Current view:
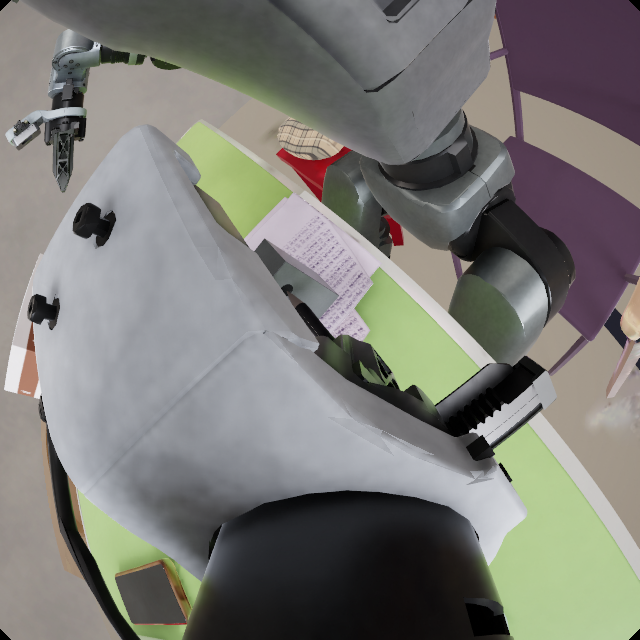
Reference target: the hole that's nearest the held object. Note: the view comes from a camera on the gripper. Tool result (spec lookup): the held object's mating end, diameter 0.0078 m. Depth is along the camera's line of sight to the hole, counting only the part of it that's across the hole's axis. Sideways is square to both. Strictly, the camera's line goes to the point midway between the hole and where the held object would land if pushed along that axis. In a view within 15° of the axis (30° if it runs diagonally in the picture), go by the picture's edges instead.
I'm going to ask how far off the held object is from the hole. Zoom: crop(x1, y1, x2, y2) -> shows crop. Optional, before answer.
crop(260, 250, 360, 350)
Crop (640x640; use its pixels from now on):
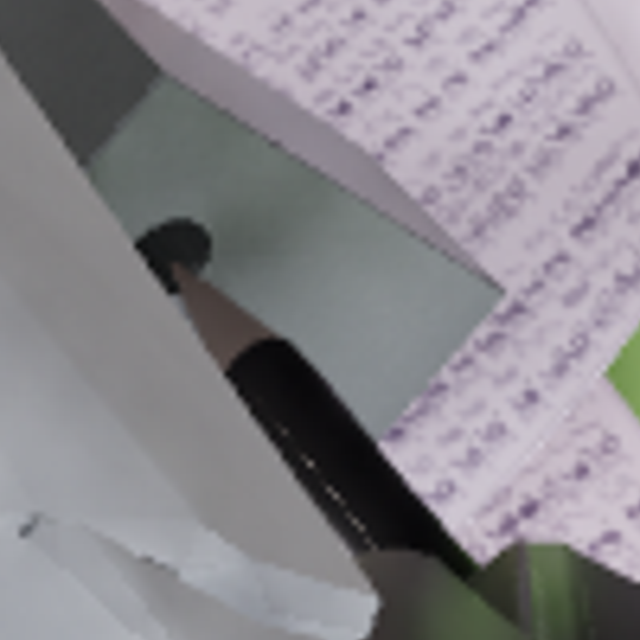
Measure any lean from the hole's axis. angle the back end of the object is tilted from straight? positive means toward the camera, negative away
-3°
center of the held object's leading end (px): (174, 265)
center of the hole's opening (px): (166, 260)
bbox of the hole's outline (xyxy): [121, 218, 210, 301]
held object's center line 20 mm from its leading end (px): (282, 399)
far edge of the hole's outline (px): (188, 287)
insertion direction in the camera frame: [-0.53, -0.62, 0.58]
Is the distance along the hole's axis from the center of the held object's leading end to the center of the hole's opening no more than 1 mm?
yes
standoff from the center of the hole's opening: 0.7 mm
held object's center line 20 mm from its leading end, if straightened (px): (278, 393)
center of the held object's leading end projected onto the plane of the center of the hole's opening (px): (170, 260)
